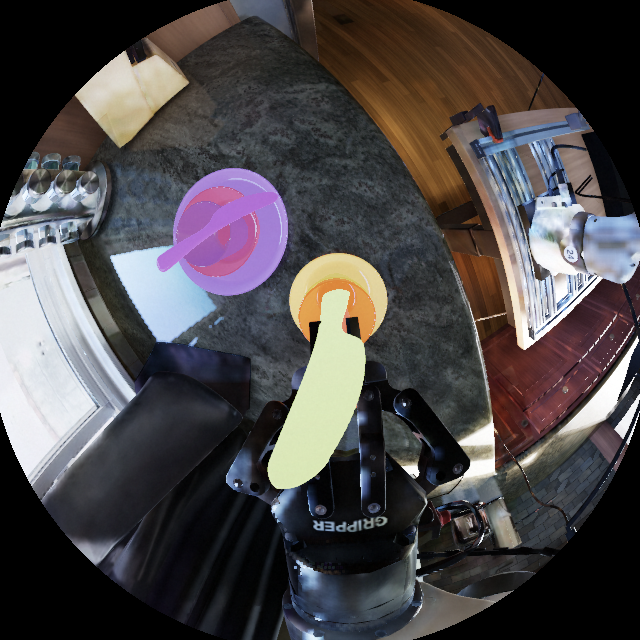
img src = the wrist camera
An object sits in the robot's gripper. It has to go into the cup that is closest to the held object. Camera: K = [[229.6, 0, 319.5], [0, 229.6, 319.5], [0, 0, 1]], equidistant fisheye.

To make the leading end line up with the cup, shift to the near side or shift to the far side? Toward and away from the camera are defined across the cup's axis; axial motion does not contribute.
Far side
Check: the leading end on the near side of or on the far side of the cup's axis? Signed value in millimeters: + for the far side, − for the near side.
-30.4
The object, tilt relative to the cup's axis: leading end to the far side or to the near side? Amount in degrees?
0 degrees
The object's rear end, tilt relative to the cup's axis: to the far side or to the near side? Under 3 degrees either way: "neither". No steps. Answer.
neither
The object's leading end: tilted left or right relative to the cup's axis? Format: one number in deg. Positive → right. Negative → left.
3
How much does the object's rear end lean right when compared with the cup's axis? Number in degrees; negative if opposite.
-3
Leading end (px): [337, 291]
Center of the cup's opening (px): [337, 318]
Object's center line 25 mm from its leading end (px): [335, 298]
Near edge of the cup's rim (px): [334, 282]
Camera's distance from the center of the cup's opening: 22.4 cm
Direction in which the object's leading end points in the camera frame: [0.11, -0.34, 0.93]
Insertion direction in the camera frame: [0.05, -0.35, 0.94]
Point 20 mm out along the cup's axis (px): [337, 326]
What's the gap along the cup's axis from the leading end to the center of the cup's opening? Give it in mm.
Unclear at this size: probably 0 to 18 mm. A closer look would help.
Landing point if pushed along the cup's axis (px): [336, 288]
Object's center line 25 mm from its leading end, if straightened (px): [337, 298]
